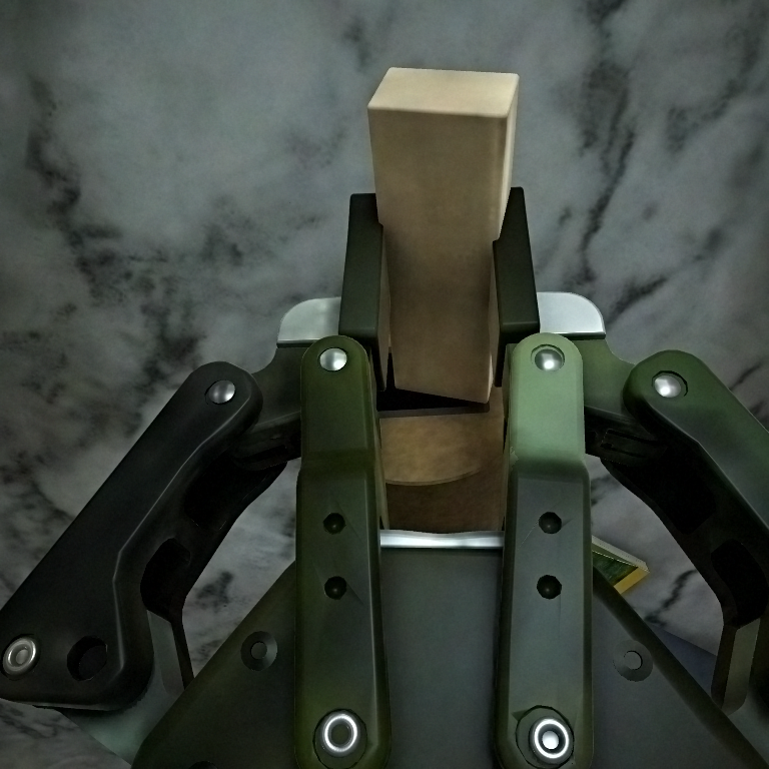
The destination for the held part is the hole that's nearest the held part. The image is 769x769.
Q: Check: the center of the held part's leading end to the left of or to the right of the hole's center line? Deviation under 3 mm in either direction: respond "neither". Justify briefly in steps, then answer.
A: Leading end at (446, 375), hole at (416, 379)
Gap along the axis ≈ 3.0 mm
Pushed straight in, it lands at (446, 382)
Its miss has a component of 29.7 px to the right
Scale that way ≈ 3.74 px/mm
Offset = 29.7 / 3.74 = 7.9 mm
=> Right

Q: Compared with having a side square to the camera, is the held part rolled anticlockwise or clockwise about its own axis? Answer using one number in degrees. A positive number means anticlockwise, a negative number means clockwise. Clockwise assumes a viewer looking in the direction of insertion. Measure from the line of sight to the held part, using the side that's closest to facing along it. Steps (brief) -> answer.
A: Across its leading end, its midline runs from (401, 368) to (492, 382)
Square to the camera, that would run from (400, 375) to (493, 375)
So it's rolled about 13° clockwise
=> -13

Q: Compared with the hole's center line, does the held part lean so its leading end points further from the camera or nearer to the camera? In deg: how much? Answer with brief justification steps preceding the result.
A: If it were straight, the held part would be seen about 41° from end-on
It's seen about 41° from end-on
Its tail end leans 41 - 41 = 0°
=> 0 degrees

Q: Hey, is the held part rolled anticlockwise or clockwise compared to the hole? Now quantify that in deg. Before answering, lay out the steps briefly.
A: Across its leading end, its midline runs from (401, 368) to (492, 382)
Matched to the hole, that would run from (400, 378) to (492, 373)
So it's rolled about 16° clockwise
=> Clockwise, 16 degrees

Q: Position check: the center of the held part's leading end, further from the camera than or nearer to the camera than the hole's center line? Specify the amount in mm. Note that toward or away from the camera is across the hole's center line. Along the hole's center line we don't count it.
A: Nearer, 1.7 mm

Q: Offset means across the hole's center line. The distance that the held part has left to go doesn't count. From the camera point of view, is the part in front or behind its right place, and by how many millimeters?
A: In front, 1.7 mm

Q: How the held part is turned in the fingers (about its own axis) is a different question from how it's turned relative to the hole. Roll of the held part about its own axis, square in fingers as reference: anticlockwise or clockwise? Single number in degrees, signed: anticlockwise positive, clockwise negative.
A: -13
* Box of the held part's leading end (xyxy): [394, 348, 497, 405]
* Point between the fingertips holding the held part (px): (437, 224)
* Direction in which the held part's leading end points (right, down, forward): [0.08, 0.64, 0.76]
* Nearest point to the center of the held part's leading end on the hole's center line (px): (416, 371)
